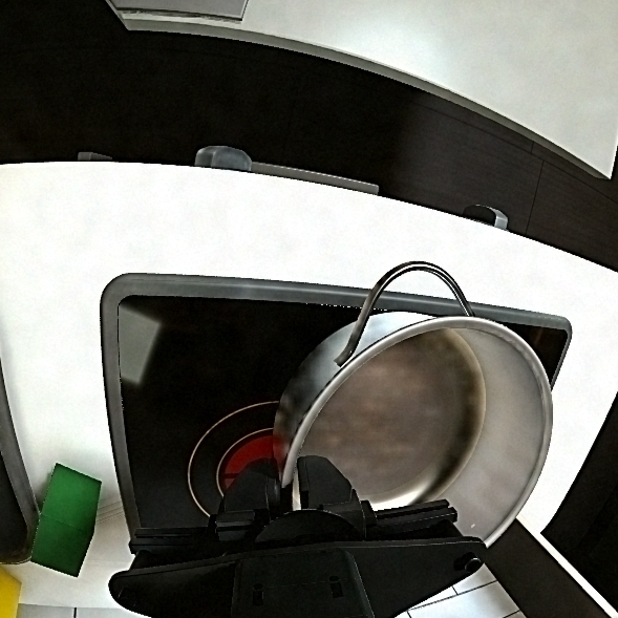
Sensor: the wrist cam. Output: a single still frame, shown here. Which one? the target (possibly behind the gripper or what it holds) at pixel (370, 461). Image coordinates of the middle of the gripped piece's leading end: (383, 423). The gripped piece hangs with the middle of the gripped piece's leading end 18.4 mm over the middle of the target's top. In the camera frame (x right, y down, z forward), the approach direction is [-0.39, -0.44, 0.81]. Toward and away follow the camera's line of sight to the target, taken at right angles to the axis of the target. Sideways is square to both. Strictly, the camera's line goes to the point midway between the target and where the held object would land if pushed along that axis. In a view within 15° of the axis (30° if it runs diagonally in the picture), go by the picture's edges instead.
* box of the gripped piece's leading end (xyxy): [283, 323, 464, 507]
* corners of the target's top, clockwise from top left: (116, 291), (570, 330), (485, 527), (152, 579)
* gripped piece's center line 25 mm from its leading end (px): (407, 445)
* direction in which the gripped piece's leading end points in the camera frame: [-0.38, -0.28, 0.88]
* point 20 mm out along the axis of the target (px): (385, 483)
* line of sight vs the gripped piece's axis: 35°
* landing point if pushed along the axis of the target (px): (368, 404)
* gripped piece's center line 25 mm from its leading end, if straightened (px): (406, 453)
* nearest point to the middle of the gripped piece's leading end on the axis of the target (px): (383, 481)
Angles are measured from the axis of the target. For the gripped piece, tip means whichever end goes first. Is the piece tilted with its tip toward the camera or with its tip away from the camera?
It's tilted 9° with its tip away from the camera.
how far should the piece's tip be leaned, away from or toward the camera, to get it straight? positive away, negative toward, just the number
-9°
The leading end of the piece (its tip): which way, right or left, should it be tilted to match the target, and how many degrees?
Right, 5°
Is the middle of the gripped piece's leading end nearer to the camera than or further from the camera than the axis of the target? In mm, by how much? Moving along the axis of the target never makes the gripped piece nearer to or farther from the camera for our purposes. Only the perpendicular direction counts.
nearer, 36.2 mm
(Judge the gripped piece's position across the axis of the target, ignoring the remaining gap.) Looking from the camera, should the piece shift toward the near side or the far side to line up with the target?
Far side
